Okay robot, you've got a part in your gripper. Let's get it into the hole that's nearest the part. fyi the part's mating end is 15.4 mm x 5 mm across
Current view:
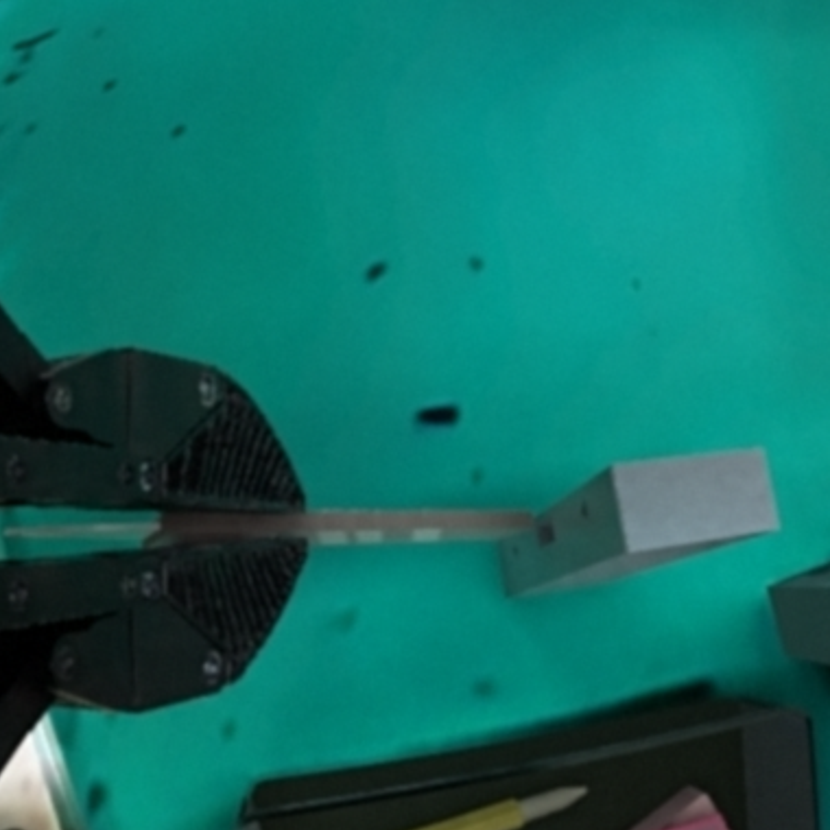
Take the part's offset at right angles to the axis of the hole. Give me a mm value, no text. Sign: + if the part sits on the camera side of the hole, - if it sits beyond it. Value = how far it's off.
-7.3
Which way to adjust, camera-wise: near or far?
Near.
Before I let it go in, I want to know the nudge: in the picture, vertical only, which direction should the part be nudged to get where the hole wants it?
Down
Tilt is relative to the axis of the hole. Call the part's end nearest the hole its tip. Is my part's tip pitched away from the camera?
Yes.
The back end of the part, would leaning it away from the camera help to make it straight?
Yes
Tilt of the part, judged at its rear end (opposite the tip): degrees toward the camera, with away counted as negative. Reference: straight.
28.0°
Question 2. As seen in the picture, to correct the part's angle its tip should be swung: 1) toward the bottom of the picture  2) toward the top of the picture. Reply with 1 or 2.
2
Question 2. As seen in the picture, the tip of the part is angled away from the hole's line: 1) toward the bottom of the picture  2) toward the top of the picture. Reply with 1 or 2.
1
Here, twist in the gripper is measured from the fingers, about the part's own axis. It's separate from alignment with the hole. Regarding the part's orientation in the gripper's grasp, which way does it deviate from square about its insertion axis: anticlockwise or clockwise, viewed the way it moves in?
Anticlockwise
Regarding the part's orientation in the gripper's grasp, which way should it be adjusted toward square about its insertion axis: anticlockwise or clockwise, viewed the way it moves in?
Clockwise
